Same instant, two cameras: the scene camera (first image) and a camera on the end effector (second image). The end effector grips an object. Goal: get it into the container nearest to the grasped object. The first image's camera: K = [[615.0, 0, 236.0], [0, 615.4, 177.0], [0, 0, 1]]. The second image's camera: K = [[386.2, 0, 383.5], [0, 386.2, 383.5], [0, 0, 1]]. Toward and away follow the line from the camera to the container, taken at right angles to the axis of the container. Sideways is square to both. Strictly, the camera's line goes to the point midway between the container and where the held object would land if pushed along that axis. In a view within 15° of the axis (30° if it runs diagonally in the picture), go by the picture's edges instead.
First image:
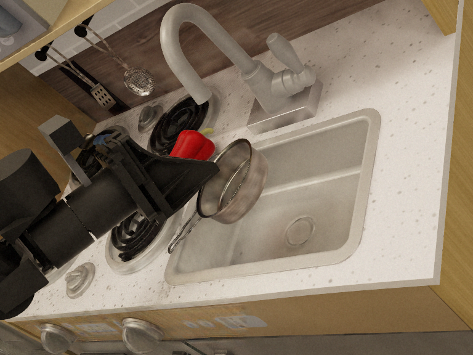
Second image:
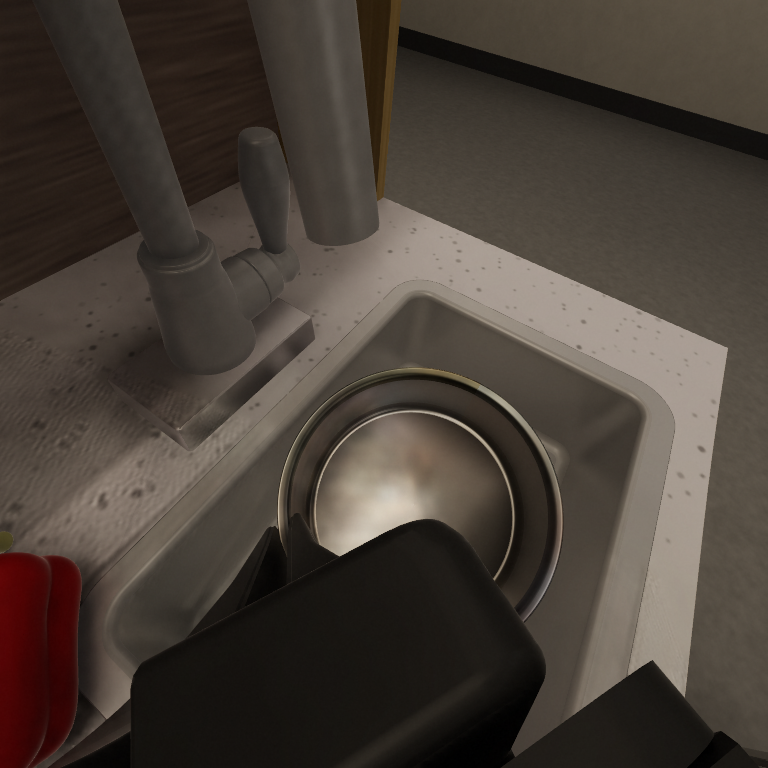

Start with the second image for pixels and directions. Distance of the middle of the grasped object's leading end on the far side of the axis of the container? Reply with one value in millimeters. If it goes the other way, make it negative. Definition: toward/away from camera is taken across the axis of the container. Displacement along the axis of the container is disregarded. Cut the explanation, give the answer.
-19
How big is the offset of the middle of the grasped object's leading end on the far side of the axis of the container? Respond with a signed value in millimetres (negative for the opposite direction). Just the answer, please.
-19
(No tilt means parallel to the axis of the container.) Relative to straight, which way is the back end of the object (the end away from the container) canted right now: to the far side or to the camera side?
Camera side
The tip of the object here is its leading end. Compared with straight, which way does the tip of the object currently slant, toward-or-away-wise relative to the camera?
Away from the camera
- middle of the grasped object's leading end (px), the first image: (244, 189)
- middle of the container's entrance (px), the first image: (265, 198)
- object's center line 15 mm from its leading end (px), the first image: (233, 183)
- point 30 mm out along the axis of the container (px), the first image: (248, 183)
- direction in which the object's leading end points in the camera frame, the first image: [0.78, 0.47, 0.41]
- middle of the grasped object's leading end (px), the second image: (413, 504)
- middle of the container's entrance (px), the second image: (436, 488)
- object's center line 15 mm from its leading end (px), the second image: (416, 499)
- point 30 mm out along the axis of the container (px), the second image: (451, 461)
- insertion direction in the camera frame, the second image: [-0.09, 0.58, 0.81]
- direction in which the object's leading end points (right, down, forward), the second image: [0.00, 0.41, 0.91]
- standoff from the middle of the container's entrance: 17 mm
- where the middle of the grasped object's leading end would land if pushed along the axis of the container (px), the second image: (407, 516)
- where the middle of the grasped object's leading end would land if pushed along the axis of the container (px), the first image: (253, 198)
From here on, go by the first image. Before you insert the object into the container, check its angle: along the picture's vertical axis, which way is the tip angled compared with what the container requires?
Up
